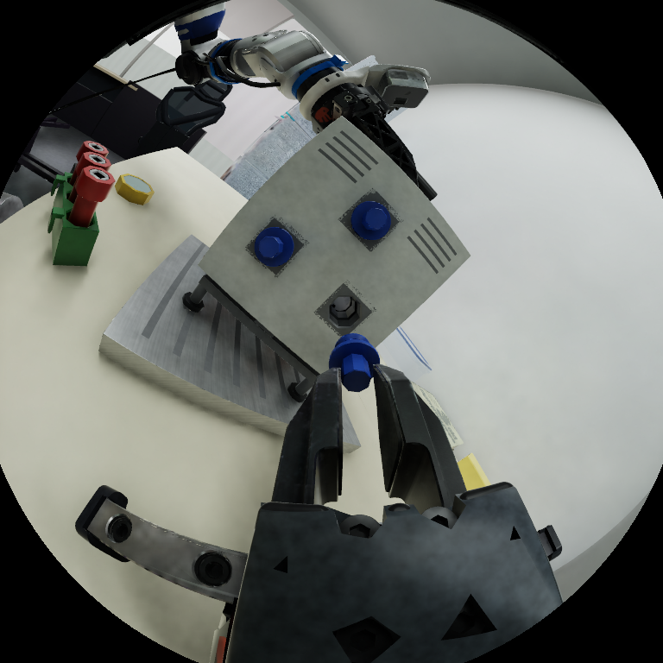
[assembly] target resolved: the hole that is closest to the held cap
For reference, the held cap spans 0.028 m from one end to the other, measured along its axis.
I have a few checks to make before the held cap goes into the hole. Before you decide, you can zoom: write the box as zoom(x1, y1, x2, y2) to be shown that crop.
zoom(300, 280, 430, 410)
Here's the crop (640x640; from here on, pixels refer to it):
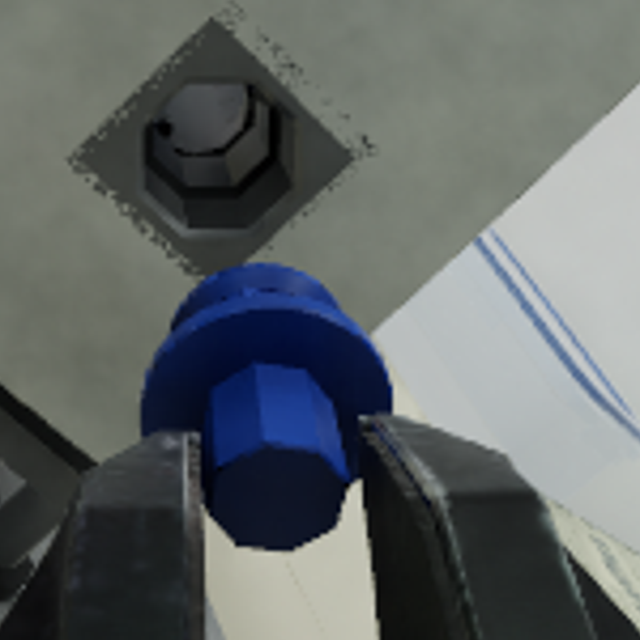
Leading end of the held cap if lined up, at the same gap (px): (246, 247)
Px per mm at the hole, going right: 8.1
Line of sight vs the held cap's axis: 29.3 degrees
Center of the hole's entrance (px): (218, 159)
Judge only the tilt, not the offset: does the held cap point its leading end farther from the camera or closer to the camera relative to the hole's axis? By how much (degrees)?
Closer, 4.3 degrees
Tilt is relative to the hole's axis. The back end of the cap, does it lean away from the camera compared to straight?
Yes
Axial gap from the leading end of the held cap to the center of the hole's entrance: 32.2 mm
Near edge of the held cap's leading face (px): (234, 261)
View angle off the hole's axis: 16.3 degrees
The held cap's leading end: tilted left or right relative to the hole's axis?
Right
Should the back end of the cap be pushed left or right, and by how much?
Right, 4.0°
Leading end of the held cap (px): (256, 334)
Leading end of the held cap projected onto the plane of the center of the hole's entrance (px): (227, 231)
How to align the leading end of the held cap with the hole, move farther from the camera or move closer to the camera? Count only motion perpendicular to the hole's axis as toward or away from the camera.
Closer
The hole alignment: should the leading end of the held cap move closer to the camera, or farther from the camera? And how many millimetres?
Closer, 9.4 mm
